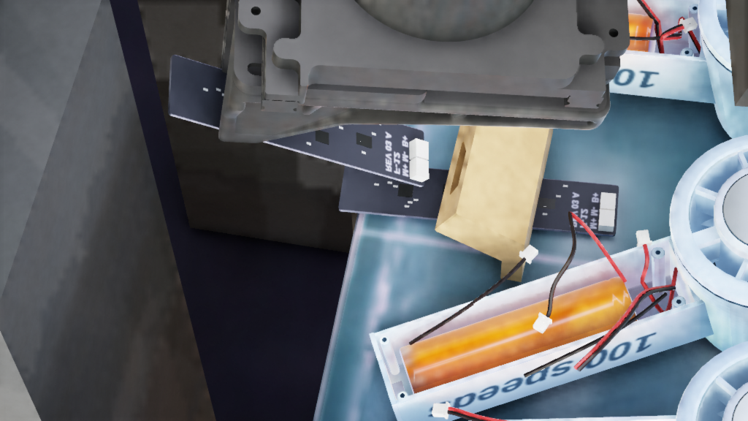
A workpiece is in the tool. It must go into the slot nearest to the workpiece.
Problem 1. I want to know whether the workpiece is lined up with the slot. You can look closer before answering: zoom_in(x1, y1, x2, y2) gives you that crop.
zoom_in(320, 70, 500, 250)
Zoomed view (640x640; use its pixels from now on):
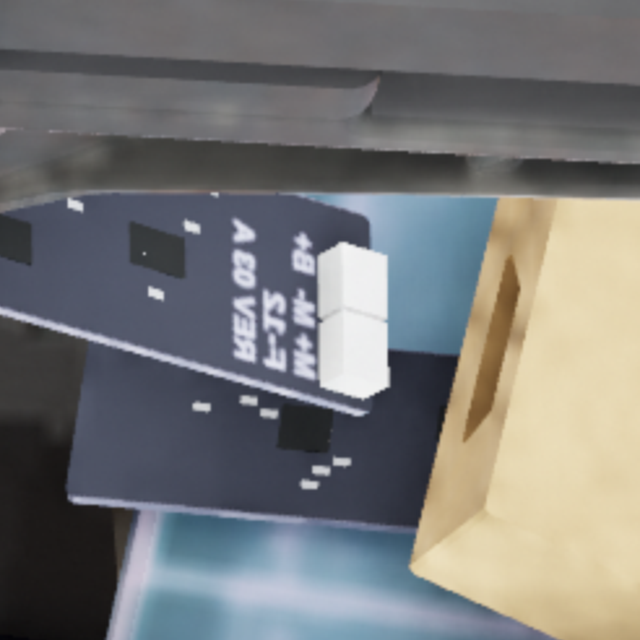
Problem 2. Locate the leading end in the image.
[380, 310]
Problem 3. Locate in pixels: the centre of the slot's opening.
[496, 340]
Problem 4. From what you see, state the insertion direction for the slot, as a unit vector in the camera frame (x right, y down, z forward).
[0.87, 0.39, 0.28]
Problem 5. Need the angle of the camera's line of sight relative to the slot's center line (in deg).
72°
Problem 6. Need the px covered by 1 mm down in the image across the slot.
11.0
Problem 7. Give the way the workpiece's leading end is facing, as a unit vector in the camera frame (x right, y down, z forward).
[0.81, 0.22, 0.54]
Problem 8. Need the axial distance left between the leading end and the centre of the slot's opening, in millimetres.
11.3 mm
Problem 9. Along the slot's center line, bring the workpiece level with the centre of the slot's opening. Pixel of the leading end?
[487, 360]
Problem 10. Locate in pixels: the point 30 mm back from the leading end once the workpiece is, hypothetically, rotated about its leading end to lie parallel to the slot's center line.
[90, 175]
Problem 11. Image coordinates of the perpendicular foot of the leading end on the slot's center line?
[389, 290]
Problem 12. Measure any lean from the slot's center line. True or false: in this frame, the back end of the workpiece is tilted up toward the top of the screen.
False
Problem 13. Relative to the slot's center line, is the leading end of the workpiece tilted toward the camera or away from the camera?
away
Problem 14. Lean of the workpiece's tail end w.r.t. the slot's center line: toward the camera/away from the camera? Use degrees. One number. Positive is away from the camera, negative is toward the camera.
-17
